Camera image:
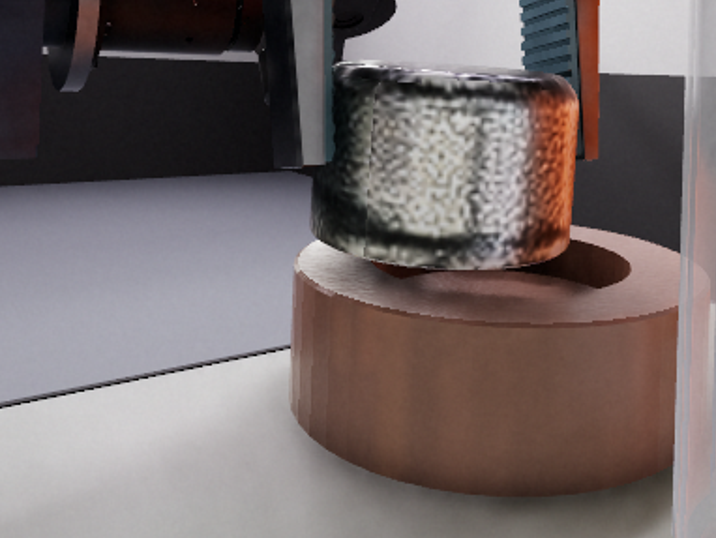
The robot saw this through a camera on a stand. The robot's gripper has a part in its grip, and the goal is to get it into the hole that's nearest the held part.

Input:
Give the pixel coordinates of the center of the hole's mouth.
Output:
(499, 257)
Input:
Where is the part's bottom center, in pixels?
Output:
(439, 231)
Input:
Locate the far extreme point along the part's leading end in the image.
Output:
(445, 203)
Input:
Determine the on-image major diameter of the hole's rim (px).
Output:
261
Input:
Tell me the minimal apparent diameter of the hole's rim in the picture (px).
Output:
65
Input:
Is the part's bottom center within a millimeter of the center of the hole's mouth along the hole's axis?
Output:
No
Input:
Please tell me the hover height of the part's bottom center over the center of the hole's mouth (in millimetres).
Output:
6.2
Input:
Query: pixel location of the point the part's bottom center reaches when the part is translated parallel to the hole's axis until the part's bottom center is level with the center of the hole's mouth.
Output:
(439, 256)
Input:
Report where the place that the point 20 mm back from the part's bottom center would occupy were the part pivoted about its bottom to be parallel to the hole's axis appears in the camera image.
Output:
(442, 151)
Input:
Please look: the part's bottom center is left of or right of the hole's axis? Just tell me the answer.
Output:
Left
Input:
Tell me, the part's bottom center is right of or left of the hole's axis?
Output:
Left
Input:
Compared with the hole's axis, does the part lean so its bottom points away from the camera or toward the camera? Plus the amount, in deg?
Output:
2 degrees away
